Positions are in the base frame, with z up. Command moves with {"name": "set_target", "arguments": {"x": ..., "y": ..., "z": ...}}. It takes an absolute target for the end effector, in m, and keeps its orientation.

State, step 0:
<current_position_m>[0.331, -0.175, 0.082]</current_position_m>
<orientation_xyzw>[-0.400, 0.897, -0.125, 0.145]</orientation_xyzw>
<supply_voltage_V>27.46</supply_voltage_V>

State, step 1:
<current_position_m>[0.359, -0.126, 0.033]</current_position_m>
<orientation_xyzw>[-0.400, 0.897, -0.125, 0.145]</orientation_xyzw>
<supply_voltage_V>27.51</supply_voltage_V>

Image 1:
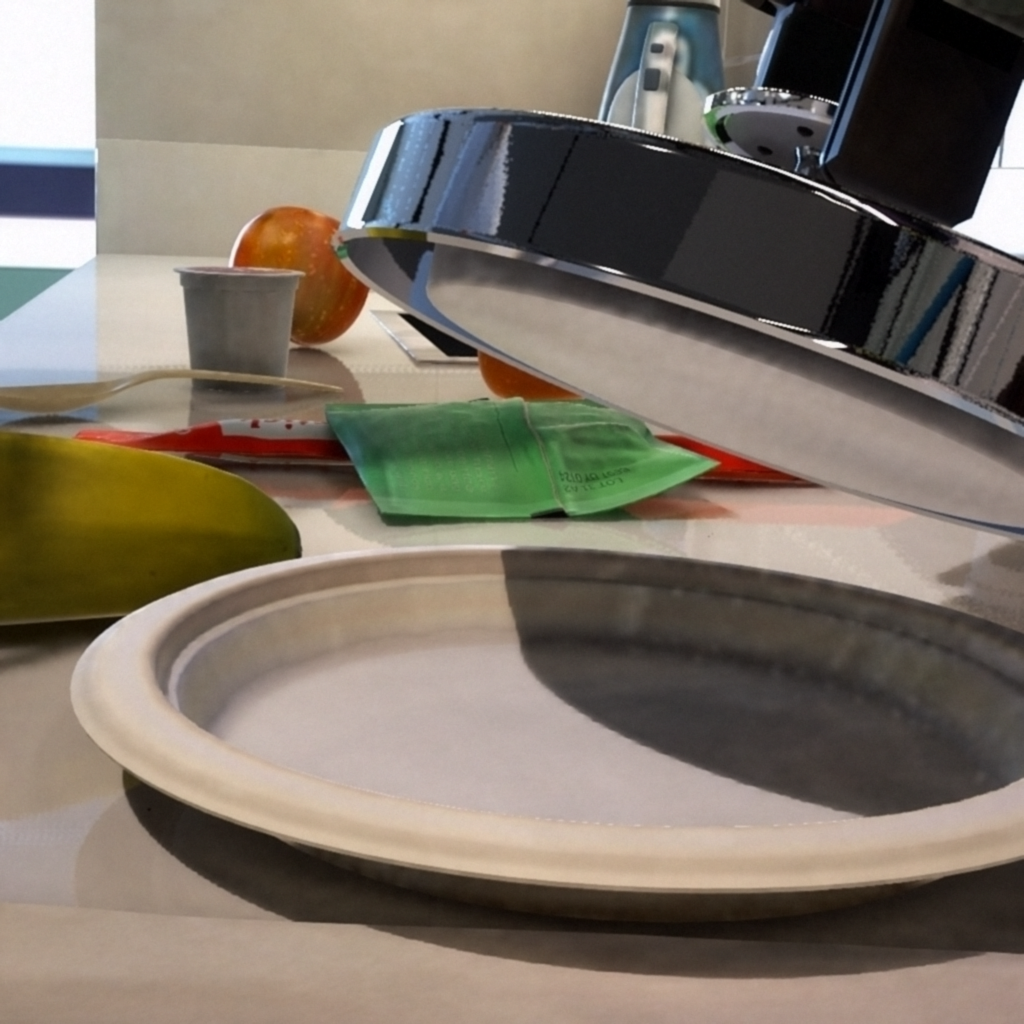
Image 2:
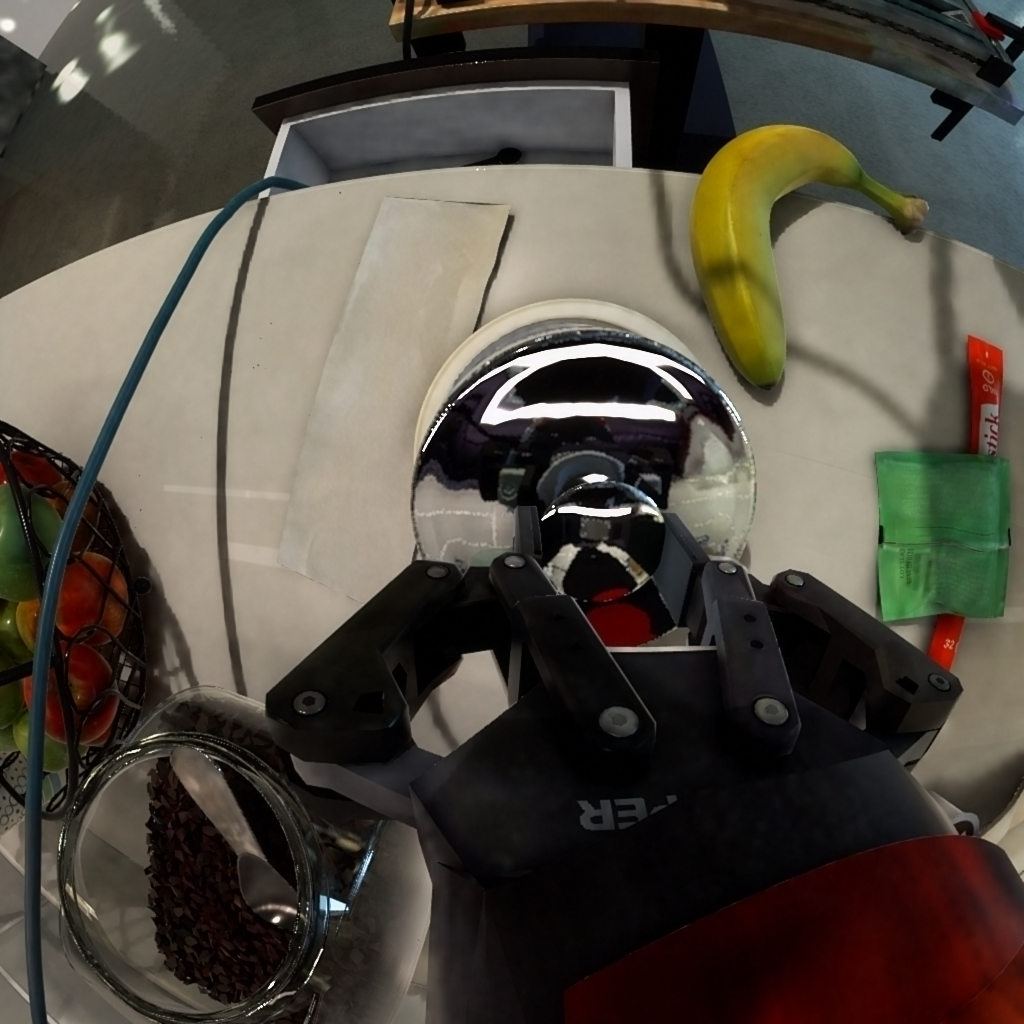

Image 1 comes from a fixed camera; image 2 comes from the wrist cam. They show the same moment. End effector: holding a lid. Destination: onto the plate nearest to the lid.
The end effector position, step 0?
[0.331, -0.175, 0.082]

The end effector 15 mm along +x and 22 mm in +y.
{"name": "set_target", "arguments": {"x": 0.374, "y": -0.104, "z": 0.033}}

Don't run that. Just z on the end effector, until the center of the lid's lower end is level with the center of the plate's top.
{"name": "set_target", "arguments": {"x": 0.359, "y": -0.126, "z": -0.002}}
